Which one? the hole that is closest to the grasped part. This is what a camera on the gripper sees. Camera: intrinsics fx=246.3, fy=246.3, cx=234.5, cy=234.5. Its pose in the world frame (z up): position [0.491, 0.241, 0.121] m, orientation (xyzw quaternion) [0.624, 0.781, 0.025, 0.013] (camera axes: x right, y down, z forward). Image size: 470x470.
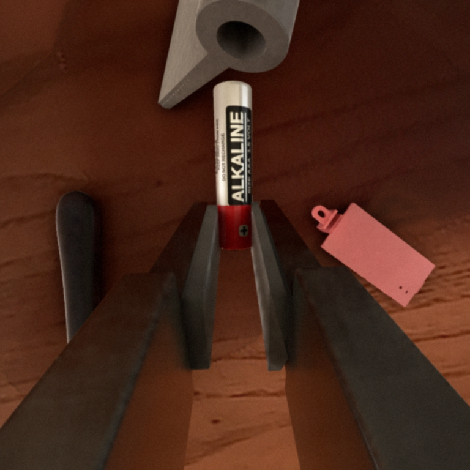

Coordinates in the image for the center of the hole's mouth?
[241, 42]

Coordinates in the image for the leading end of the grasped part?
[232, 88]

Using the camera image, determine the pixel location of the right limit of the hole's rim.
[265, 50]

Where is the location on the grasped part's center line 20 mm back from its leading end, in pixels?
[233, 165]

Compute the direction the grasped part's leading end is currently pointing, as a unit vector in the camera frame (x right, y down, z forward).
[-0.02, -0.99, -0.16]

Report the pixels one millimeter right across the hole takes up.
4.0

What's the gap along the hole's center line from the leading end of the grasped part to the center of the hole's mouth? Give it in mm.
10.2 mm

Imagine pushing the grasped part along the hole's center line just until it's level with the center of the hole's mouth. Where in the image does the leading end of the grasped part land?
[240, 49]

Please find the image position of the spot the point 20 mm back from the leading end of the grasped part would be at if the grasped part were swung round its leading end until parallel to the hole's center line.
[216, 162]

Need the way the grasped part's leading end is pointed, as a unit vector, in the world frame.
[-0.96, -0.24, 0.11]

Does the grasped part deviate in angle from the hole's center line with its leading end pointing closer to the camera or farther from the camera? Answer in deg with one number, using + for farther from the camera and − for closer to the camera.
-5

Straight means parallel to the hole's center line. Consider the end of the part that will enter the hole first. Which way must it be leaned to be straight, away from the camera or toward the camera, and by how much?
Away from the camera, 5°

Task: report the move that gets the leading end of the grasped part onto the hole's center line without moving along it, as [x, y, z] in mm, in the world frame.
[0.0, 0.0, 2.6]

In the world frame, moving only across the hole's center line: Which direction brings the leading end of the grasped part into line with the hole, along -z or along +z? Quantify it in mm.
2.6 mm +z

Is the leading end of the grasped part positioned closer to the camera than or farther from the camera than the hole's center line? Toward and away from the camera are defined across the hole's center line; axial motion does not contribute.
farther

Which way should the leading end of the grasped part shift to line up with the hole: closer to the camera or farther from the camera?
closer
